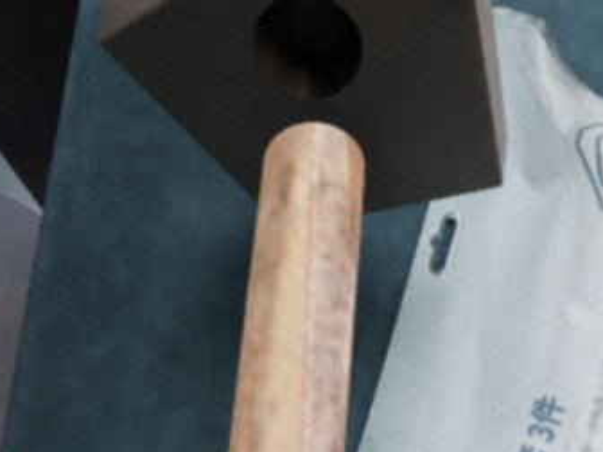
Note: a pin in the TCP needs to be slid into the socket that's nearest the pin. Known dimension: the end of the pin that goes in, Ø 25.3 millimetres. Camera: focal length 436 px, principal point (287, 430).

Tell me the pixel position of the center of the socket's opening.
(306, 53)
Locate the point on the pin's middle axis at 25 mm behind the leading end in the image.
(305, 249)
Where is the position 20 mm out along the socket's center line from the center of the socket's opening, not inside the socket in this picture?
(296, 129)
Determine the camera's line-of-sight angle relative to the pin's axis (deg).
48°
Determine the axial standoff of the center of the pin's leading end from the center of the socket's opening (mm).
24.0 mm
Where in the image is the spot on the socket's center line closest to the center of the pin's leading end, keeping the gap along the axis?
(294, 144)
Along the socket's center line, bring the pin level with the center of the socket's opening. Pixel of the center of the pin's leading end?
(325, 72)
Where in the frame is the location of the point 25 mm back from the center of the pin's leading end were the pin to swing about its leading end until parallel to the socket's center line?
(302, 255)
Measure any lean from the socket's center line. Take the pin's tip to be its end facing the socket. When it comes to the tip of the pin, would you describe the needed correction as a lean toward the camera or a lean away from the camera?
Toward
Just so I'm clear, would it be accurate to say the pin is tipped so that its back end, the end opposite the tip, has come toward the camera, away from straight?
Yes
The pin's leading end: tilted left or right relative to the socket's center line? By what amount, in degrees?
left, 1°
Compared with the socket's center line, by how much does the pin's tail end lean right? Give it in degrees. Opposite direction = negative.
1
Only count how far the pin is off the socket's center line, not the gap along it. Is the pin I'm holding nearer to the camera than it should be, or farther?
It's farther than it should be.
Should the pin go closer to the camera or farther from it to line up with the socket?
Closer
